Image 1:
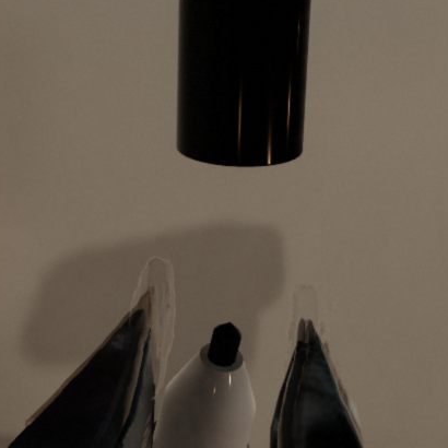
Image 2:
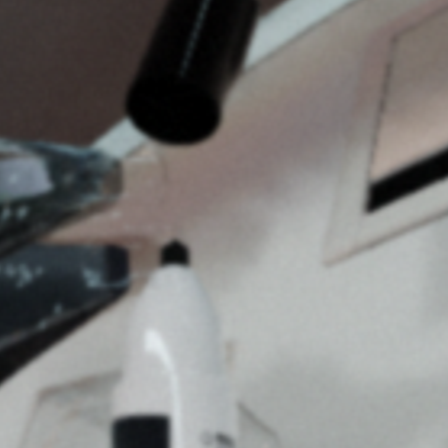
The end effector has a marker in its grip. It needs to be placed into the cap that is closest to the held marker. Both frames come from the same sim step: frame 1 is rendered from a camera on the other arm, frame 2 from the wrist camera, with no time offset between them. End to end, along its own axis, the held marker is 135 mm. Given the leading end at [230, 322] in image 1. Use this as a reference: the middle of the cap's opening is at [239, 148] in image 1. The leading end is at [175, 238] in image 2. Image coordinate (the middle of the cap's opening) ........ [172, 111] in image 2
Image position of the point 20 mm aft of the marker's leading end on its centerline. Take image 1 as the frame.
[202, 432]
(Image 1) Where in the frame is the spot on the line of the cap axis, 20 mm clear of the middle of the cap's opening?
[234, 302]
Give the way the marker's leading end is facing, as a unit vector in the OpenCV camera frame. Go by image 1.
[0.24, -0.88, -0.42]
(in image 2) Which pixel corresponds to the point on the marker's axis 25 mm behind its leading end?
[174, 408]
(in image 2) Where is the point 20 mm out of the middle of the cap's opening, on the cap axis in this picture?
[141, 201]
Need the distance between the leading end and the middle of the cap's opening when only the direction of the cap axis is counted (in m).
0.026 m
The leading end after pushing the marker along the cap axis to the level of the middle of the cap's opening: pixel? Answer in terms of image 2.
[211, 118]
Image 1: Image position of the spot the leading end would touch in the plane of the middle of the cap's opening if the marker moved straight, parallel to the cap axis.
[237, 135]
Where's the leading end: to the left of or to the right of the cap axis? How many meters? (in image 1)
0.000 m
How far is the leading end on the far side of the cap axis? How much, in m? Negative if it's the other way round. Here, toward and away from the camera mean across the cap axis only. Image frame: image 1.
0.006
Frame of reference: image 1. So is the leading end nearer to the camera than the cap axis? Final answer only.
no
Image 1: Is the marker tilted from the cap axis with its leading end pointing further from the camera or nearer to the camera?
nearer
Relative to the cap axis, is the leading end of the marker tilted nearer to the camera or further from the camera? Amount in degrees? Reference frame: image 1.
nearer, 11.4°
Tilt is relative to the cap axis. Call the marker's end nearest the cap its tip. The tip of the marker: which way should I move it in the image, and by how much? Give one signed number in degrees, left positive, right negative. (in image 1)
9.9°
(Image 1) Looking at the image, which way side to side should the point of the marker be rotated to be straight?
Left
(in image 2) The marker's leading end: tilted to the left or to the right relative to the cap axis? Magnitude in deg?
left, 13.3°
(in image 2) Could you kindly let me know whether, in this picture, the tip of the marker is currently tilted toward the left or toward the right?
The tip is tilted toward the left.
